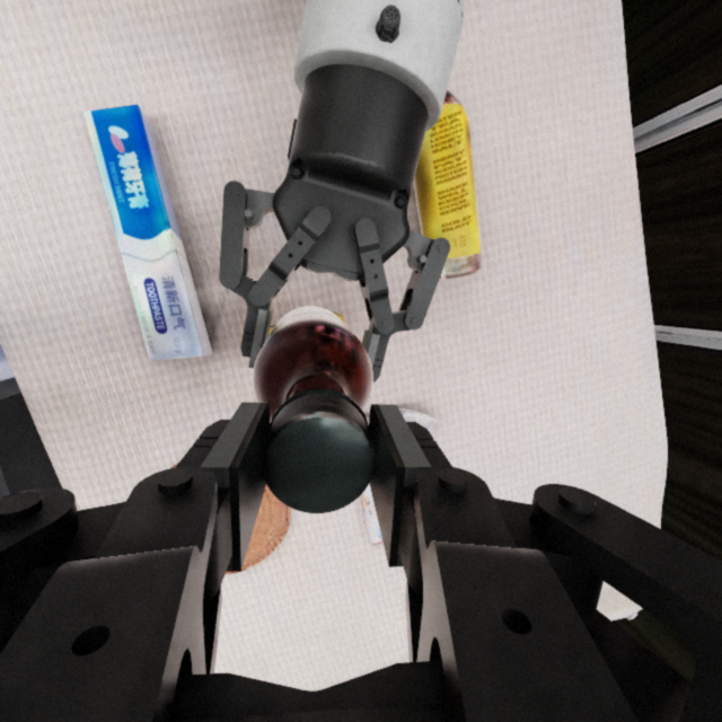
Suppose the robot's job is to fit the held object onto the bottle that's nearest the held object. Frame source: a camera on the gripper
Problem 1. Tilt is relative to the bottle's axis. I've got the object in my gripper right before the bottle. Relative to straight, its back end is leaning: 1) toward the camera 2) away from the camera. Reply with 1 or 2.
2
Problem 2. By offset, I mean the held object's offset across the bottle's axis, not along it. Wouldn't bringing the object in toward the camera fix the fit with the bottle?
No
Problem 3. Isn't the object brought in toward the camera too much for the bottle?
Yes
